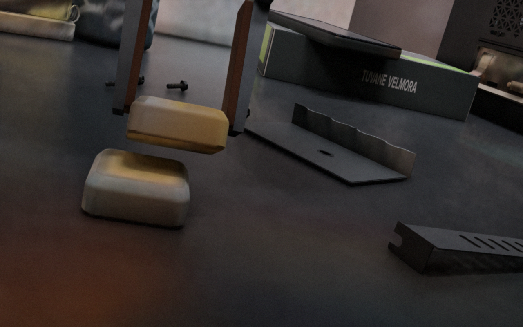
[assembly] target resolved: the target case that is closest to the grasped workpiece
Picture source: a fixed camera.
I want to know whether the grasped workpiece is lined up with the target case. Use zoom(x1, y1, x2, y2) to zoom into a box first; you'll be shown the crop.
zoom(60, 20, 300, 260)
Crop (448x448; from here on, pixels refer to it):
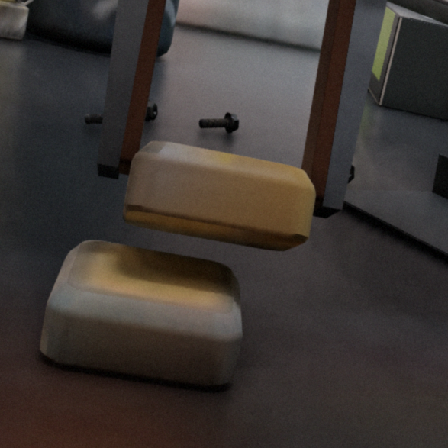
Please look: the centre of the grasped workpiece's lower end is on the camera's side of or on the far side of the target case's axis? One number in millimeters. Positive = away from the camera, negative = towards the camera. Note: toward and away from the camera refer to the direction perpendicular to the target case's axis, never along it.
9.5
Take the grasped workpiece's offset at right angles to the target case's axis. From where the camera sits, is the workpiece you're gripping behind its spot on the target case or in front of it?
Behind
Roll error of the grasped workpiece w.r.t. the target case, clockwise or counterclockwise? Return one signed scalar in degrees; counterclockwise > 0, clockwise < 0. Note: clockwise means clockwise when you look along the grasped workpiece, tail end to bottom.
1
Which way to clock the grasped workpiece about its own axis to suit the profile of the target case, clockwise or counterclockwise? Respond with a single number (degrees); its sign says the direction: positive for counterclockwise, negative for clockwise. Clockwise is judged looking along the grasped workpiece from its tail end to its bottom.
-1
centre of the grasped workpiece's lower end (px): [211, 232]
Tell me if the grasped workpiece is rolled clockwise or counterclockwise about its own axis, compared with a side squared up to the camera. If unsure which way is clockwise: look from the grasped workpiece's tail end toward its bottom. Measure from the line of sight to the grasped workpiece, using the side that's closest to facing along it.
counterclockwise
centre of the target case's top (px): [154, 273]
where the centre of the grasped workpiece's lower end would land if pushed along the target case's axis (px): [204, 266]
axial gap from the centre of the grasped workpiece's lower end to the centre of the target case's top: 6.8 mm
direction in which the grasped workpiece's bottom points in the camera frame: [-0.16, 0.98, -0.08]
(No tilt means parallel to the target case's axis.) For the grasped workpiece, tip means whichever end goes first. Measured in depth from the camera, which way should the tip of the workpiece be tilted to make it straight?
Away from the camera
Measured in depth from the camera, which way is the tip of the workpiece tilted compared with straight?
Toward the camera
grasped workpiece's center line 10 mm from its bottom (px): [219, 181]
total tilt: 22 deg
